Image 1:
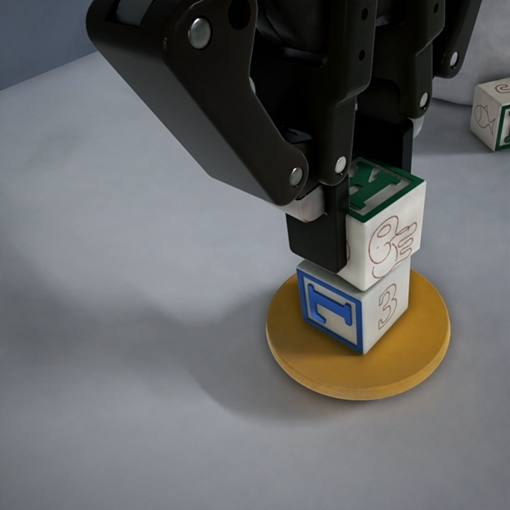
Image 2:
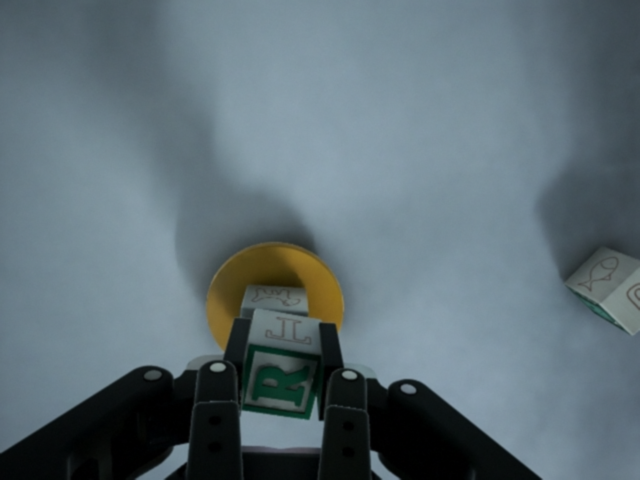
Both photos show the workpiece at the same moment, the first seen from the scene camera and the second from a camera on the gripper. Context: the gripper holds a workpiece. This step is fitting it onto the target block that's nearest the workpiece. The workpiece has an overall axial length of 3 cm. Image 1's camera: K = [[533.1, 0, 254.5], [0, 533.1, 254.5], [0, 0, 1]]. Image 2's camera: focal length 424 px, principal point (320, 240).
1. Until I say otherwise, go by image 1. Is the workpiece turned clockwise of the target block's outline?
Yes.

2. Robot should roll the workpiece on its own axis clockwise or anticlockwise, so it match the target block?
anticlockwise

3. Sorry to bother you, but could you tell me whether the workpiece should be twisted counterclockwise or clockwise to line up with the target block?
Counterclockwise

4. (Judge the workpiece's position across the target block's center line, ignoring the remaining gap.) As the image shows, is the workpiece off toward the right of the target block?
Yes

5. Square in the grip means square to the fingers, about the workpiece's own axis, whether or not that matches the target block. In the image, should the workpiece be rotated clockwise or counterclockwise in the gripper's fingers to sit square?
counterclockwise

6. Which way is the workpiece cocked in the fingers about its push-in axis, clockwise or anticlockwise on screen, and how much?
clockwise, 6.9°

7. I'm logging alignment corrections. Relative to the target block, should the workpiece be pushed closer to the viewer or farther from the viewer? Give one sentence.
It should be pushed closer to the viewer.

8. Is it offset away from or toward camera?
Away
